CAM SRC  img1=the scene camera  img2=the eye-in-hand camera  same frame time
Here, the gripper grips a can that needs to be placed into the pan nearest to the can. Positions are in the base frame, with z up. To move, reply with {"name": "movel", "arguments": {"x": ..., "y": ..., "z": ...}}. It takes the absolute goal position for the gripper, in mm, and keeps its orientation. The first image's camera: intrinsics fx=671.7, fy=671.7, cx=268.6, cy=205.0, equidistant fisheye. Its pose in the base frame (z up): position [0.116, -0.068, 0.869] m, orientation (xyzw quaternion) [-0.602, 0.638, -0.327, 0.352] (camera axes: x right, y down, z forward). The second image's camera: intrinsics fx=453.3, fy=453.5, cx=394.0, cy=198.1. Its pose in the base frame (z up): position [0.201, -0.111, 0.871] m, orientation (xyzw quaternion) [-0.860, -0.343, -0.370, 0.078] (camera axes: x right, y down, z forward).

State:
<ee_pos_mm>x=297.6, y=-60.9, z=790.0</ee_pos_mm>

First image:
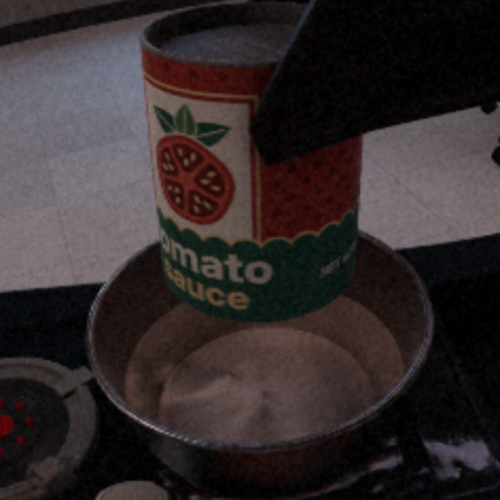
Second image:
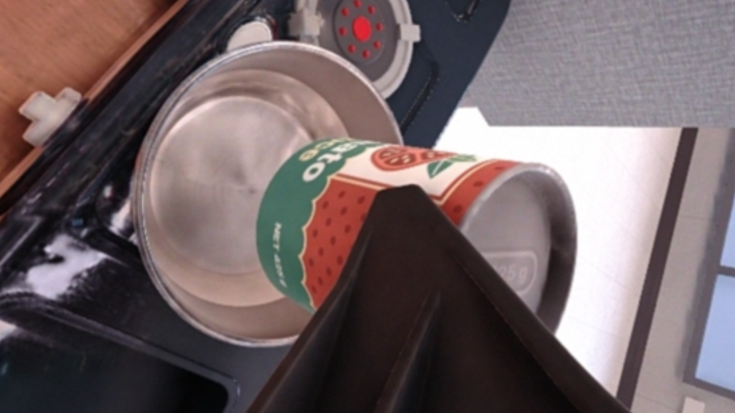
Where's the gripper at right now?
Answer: x=297.6, y=-60.9, z=790.0
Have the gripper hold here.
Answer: {"name": "movel", "arguments": {"x": 297.6, "y": -60.9, "z": 790.0}}
